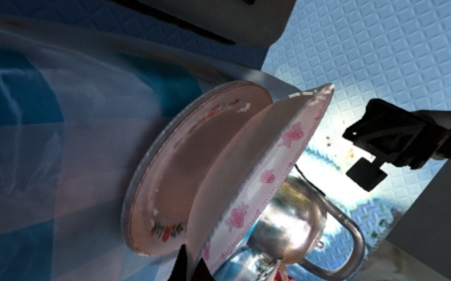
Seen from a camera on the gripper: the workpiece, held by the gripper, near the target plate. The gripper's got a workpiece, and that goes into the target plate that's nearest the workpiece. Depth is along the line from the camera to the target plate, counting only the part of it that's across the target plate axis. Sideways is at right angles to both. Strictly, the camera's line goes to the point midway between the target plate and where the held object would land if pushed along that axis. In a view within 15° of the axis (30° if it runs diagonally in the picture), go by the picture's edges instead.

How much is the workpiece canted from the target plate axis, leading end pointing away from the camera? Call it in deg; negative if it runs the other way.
-7
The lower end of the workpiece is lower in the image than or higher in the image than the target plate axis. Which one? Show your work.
Leading end at (234, 164), target plate at (215, 177)
Gap along the axis ≈ 10.3 mm
Pushed straight in, it lands at (225, 158)
Its miss has a component of 21.4 px up in the image
Scale that way ≈ 1.12 px/mm
Offset = 21.4 / 1.12 = 19.1 mm
Final answer: higher
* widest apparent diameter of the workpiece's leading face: 121 px
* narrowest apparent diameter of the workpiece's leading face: 34 px
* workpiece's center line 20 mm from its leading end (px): (253, 178)
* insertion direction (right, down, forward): [-0.70, -0.46, 0.54]
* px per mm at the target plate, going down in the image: 1.1
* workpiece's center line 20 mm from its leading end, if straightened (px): (253, 177)
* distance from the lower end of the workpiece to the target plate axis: 20.4 mm
